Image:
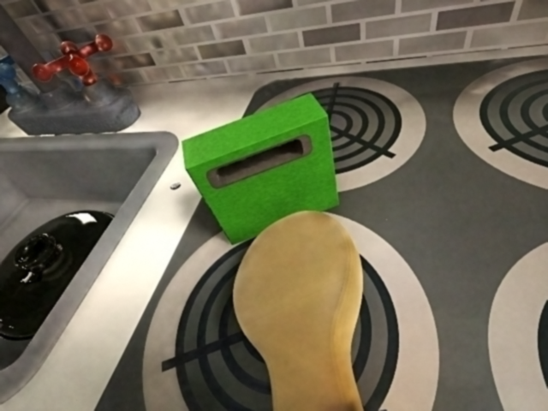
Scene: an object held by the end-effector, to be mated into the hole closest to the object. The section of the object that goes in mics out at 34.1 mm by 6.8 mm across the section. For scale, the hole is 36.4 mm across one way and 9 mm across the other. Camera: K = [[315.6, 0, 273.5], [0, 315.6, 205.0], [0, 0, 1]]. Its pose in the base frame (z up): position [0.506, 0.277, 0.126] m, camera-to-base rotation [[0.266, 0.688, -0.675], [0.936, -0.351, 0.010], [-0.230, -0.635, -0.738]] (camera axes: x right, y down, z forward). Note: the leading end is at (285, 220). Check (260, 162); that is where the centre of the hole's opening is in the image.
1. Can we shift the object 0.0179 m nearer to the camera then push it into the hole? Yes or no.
No. Swing the object's tail end 7° to the right and 14° further from the camera, pivoting on its leading end. Turn it 13° clockwise, as seen from its tail end. Then make that move, and slide it straight in.
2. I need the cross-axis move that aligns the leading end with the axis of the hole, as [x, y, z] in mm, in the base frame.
[0.0, -1.3, 17.8]
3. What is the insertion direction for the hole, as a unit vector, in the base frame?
[-1.00, 0.00, 0.00]
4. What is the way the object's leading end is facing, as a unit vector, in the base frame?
[-0.96, 0.14, -0.23]
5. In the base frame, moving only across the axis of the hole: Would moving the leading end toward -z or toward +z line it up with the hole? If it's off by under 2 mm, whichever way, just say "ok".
+z
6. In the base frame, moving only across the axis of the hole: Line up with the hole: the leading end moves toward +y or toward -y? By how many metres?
0.0013 m -y
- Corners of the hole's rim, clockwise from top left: (213, 170), (300, 137), (304, 154), (221, 185)
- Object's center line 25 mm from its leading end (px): (293, 265)
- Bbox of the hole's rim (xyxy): [213, 137, 304, 185]
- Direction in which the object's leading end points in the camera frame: [-0.07, -0.56, 0.82]
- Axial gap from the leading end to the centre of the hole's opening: 0.0184 m
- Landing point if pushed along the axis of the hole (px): (273, 190)
